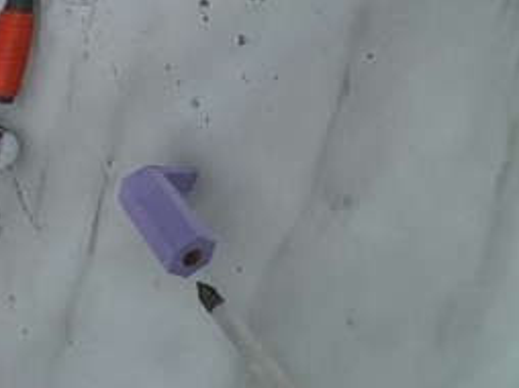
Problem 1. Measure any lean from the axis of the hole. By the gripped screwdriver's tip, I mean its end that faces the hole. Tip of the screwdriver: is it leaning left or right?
Left.
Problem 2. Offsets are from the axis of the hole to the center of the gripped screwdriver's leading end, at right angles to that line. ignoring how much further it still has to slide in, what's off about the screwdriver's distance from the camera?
it's too far
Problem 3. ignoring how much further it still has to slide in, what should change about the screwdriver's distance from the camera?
make it closer
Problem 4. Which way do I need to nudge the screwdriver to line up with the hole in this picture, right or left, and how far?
Right, 3.1 mm
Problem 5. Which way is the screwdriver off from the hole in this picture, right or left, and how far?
Left, 3.1 mm
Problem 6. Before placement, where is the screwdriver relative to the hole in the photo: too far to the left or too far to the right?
It's too far to the left.
